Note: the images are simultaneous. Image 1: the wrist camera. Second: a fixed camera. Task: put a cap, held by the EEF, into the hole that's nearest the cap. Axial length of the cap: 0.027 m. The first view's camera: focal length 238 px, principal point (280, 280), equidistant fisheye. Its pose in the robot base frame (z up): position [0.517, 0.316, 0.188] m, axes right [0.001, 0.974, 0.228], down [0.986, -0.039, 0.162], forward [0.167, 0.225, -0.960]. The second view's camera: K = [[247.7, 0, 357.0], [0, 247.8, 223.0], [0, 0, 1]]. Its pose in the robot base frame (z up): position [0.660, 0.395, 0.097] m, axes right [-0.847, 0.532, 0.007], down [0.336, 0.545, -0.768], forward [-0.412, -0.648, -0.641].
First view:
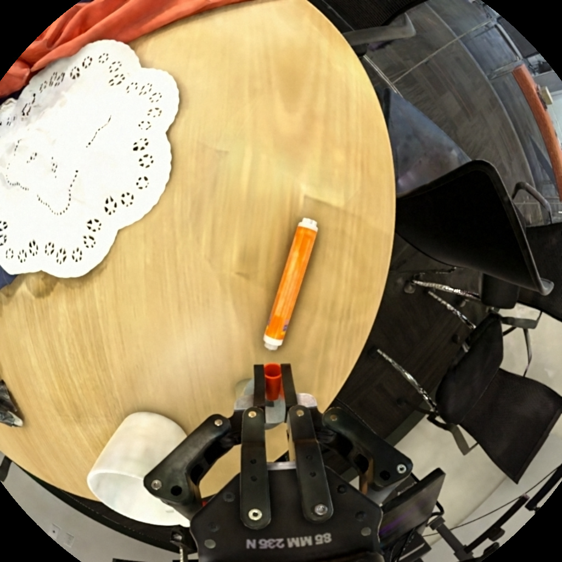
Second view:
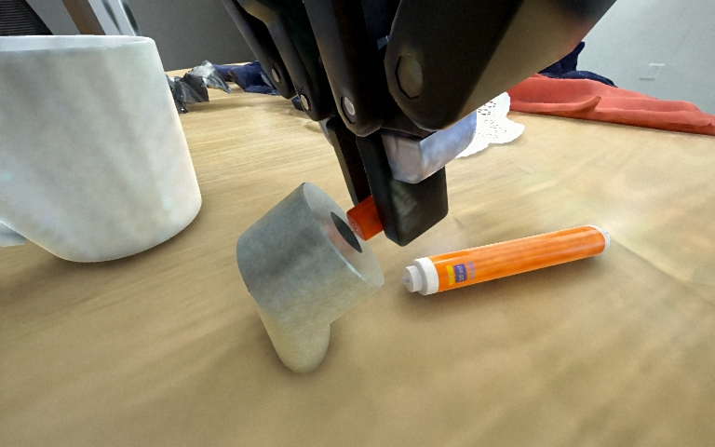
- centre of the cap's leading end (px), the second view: (355, 227)
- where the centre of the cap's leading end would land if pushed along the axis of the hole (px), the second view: (347, 233)
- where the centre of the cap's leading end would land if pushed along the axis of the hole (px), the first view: (270, 397)
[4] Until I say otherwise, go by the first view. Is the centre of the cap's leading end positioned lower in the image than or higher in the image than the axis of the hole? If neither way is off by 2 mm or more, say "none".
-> none
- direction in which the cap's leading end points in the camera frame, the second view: [-0.81, 0.52, -0.26]
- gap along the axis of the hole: 3 mm
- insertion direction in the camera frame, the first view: [-0.32, 0.70, 0.63]
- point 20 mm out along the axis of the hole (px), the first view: (279, 388)
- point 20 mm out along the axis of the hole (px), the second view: (396, 194)
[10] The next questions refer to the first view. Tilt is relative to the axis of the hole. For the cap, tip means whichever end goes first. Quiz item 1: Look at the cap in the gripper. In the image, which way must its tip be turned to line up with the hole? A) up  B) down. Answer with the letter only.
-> A
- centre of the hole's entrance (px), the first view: (270, 397)
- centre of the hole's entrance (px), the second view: (346, 232)
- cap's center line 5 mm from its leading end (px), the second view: (367, 219)
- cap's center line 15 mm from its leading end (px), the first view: (272, 382)
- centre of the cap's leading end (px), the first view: (272, 395)
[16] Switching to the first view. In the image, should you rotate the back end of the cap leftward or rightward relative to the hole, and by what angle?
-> Rightward, 16°
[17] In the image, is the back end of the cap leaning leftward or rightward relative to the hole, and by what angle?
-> Leftward, 16°
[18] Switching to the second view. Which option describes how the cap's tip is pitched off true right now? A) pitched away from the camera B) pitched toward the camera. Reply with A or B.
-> B
